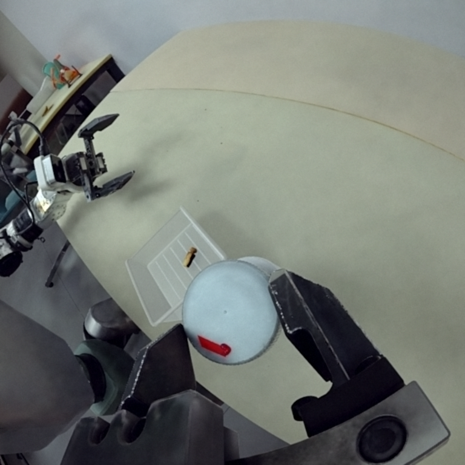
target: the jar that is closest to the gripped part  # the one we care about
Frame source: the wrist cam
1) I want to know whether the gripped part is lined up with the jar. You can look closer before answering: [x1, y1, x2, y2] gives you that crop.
[110, 180, 340, 410]
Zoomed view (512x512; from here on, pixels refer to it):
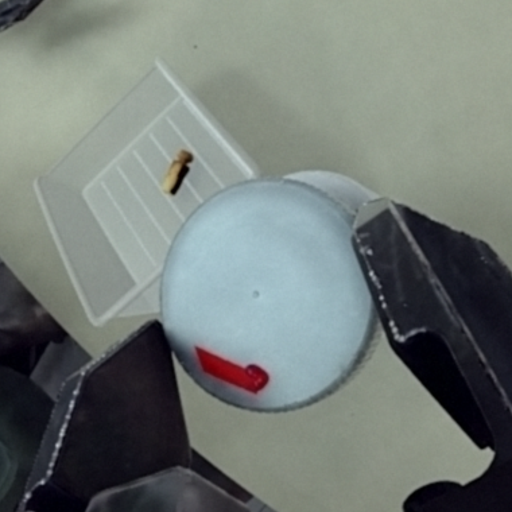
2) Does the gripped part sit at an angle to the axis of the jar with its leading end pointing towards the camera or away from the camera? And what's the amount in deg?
towards, 4.5 degrees
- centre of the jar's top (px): (305, 255)
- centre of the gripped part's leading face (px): (274, 295)
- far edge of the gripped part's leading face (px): (183, 262)
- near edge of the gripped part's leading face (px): (384, 329)
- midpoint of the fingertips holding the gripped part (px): (259, 287)
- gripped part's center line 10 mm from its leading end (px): (254, 294)
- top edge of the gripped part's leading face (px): (306, 185)
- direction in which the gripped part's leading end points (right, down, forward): [0.41, 0.32, 0.86]
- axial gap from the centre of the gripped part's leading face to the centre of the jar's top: 17 mm
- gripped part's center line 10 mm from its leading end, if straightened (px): (259, 292)
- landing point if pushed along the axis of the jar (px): (296, 298)
